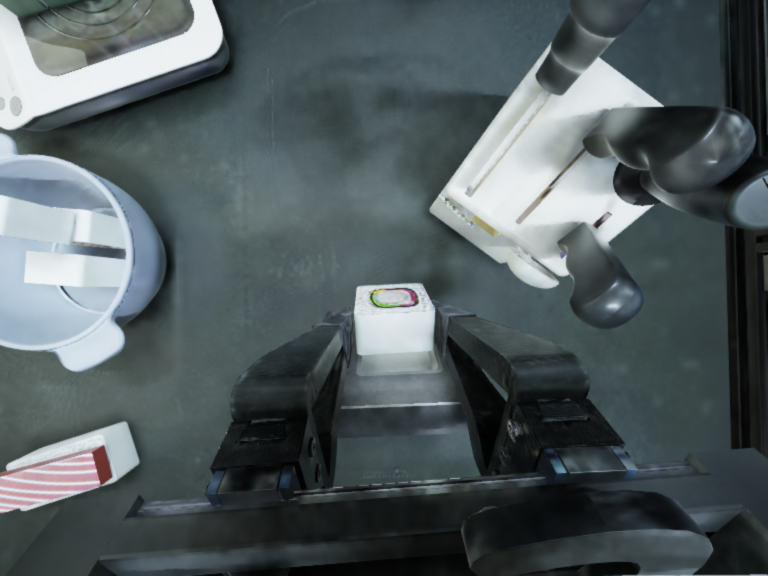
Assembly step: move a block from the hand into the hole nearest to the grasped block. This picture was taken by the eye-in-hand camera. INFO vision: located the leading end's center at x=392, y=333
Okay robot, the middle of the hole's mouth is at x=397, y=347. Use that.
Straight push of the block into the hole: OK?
Not yet. Roll the block 2° clockwise, as seen from its rear end. Shift the block 0.003 m to the right and 0.002 m away from the viewer. Then guide it straight in.
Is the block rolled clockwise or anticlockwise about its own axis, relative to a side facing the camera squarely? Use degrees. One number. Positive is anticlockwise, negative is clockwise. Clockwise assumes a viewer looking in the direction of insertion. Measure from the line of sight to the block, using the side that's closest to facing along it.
5
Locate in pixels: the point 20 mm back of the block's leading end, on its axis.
x=392, y=300
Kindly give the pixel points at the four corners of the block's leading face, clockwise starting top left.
x=358, y=318, x=420, y=315, x=435, y=351, x=356, y=356
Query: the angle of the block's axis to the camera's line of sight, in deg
58°
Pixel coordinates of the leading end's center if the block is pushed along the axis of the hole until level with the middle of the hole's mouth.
x=392, y=349
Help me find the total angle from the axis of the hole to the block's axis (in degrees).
1°
